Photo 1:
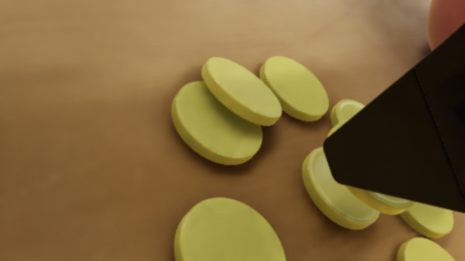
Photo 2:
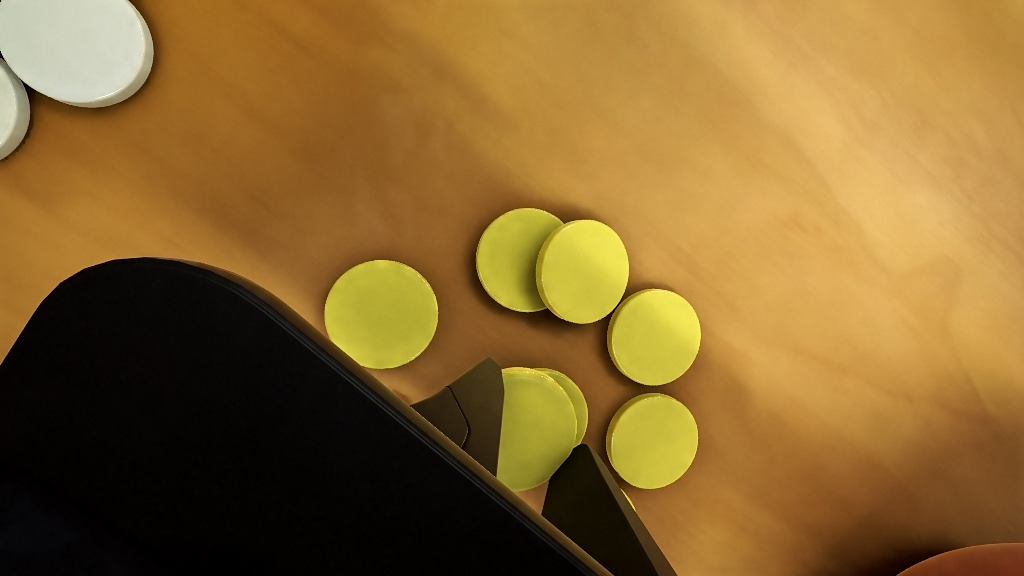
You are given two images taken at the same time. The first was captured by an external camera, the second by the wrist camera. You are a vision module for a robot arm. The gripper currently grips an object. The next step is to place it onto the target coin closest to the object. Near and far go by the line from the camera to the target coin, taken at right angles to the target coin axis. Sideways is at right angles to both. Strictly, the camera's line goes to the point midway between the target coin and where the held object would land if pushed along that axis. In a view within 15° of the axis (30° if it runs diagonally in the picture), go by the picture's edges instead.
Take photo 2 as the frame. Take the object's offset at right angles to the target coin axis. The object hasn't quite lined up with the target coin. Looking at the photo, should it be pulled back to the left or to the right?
It should be pulled back to the right.
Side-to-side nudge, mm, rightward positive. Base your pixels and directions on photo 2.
6.4 mm
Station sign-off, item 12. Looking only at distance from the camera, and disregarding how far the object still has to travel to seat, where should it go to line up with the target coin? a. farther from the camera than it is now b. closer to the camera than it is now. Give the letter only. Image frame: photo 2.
a
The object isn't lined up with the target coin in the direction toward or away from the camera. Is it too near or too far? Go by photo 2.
Too near
